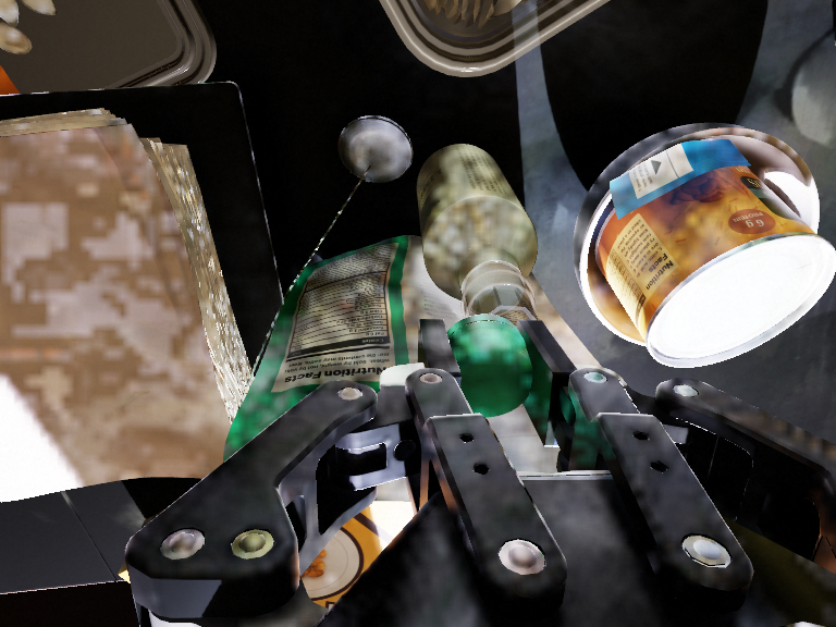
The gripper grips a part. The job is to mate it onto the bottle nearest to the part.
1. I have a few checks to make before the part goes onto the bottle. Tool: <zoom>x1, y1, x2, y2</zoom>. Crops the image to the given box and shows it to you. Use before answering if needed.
<zoom>350, 250, 570, 470</zoom>
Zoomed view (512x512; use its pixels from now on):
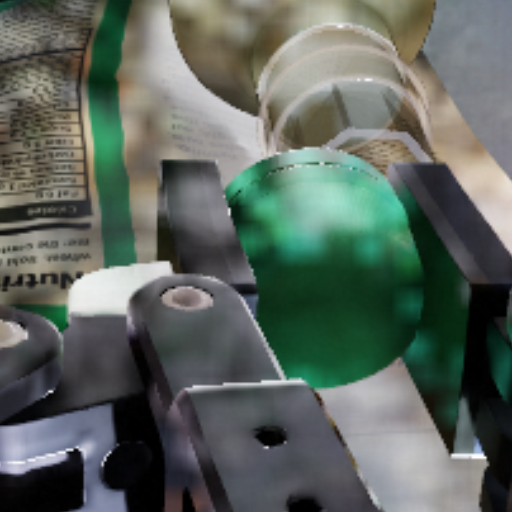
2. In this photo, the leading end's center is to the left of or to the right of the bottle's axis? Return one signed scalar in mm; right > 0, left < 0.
-9.2
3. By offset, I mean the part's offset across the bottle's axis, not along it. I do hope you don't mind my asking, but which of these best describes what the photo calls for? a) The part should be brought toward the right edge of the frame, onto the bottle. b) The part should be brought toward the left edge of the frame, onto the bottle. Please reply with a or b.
a
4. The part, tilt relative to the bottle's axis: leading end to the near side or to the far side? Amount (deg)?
4.9 degrees to the near side
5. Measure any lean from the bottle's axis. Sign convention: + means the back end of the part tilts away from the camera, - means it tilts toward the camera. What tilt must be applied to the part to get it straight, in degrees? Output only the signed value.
-4.9
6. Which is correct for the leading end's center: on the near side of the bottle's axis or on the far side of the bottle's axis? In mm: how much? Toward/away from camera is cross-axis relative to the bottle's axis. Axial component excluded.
3.6 mm to the near side
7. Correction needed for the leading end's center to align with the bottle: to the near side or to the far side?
far side
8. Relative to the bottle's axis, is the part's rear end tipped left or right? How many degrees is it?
0.3 degrees right
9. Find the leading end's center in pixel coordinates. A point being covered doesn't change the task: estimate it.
x=303, y=227
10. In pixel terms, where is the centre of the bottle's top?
x=365, y=192
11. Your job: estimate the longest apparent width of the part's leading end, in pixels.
194
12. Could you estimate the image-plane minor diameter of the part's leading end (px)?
151
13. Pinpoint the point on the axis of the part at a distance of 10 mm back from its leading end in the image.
x=315, y=276
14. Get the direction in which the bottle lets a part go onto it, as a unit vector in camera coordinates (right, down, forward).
[-0.03, -0.49, 0.87]
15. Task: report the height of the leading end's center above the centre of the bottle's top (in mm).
9.5
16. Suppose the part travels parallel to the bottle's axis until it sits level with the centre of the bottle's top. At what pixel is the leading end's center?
x=294, y=189
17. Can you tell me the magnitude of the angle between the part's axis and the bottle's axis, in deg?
4.9
